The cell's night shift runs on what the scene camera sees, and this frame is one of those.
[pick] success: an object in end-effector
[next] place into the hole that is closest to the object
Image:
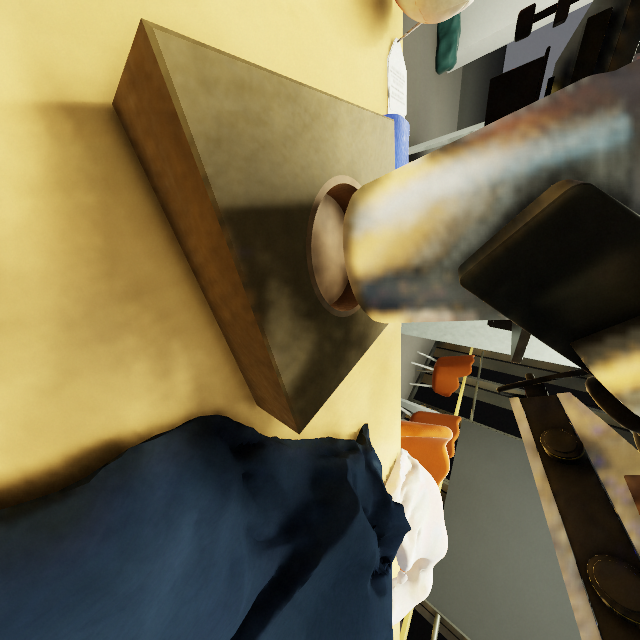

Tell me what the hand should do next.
Tilt the object's back end 11° toward the bottom of the picture and 6° to the near side, pivoting on its leading end. Shift the object 4 mm toward the top of the picture and 6 mm to the far side. Then slide it straight in.
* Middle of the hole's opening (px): (350, 252)
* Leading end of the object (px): (368, 261)
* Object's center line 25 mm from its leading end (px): (435, 245)
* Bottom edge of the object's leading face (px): (376, 316)
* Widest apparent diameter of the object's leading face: 122 px
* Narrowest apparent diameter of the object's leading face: 44 px
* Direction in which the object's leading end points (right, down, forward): [-0.82, 0.06, 0.58]
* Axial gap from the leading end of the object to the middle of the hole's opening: 12 mm
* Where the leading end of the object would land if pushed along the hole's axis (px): (343, 261)
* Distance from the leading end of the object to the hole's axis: 7 mm
